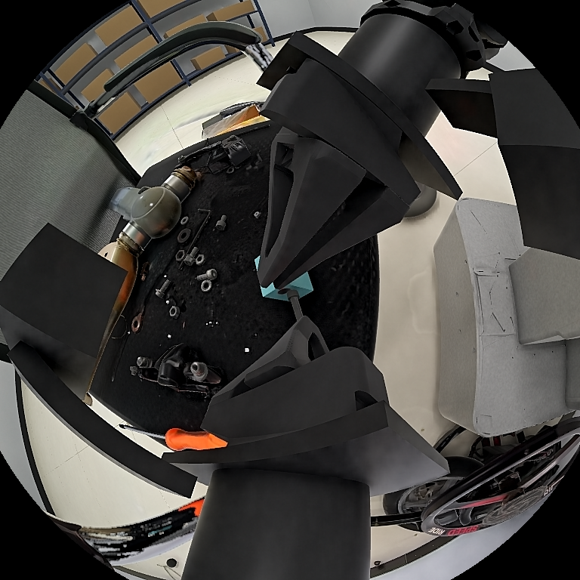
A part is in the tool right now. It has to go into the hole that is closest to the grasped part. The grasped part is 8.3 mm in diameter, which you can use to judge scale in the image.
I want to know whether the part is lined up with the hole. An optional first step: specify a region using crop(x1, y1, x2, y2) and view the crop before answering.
crop(240, 250, 340, 350)
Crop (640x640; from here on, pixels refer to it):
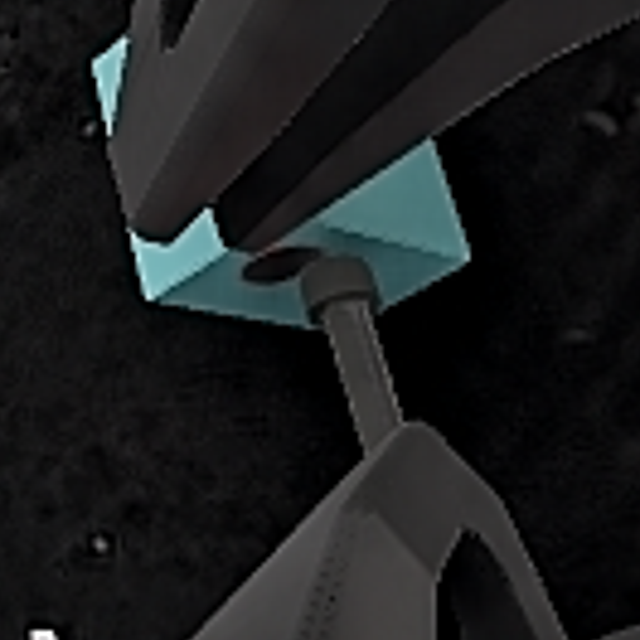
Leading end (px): (332, 270)
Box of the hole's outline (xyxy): [241, 246, 322, 283]
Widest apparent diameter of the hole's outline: 83 px
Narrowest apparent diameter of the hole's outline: 32 px
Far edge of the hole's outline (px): (287, 280)
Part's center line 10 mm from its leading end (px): (355, 350)
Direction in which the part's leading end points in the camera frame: [-0.24, -0.82, 0.51]
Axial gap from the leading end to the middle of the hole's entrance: 2 mm
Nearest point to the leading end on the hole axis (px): (287, 284)
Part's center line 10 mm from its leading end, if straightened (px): (356, 355)
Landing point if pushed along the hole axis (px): (326, 251)

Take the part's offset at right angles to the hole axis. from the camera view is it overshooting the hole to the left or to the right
to the right

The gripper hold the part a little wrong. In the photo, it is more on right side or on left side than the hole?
Right side
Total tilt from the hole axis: 8°
